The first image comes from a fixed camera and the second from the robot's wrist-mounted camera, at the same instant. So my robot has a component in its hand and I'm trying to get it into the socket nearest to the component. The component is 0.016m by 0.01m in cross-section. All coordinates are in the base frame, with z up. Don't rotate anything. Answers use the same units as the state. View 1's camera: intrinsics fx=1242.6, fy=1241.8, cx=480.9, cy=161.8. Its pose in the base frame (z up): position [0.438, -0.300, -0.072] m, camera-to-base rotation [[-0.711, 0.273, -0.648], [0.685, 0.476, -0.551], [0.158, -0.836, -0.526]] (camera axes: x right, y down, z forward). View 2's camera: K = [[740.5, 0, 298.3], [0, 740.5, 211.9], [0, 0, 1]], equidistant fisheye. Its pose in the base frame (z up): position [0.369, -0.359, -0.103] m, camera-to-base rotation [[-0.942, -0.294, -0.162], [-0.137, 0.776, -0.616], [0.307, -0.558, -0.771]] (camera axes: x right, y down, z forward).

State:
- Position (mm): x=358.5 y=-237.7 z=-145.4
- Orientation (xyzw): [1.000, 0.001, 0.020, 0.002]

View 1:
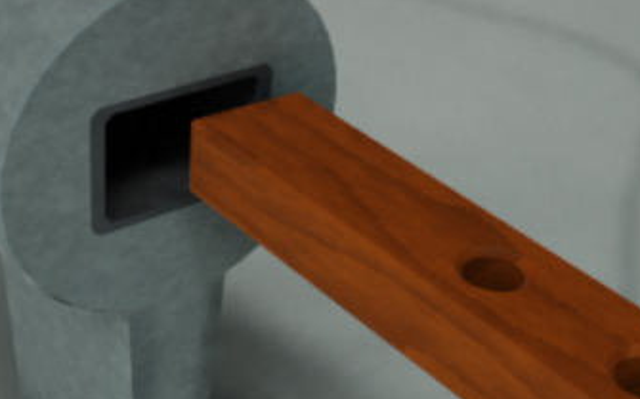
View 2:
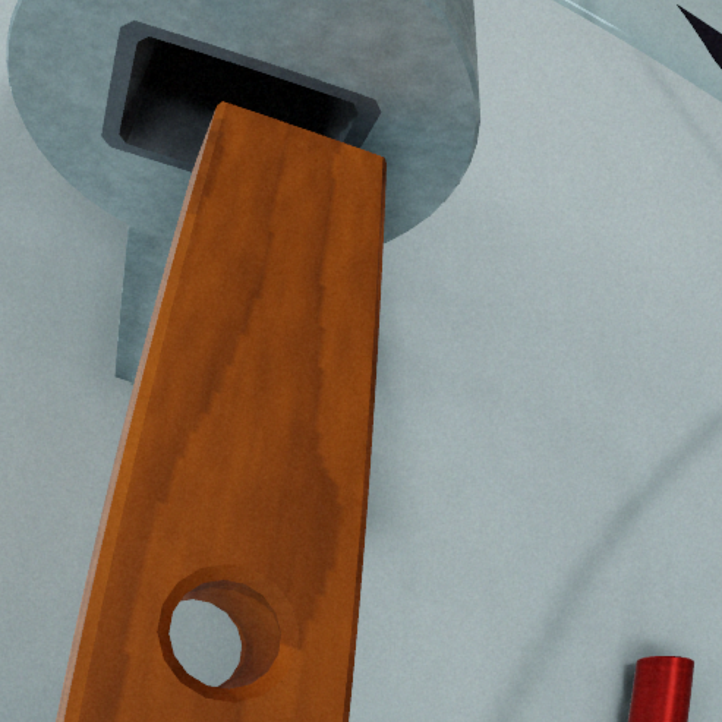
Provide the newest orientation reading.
[1.000, 0.001, 0.020, 0.002]
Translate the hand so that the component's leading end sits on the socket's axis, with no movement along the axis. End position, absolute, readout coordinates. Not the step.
x=364.4 y=-237.7 z=-146.8
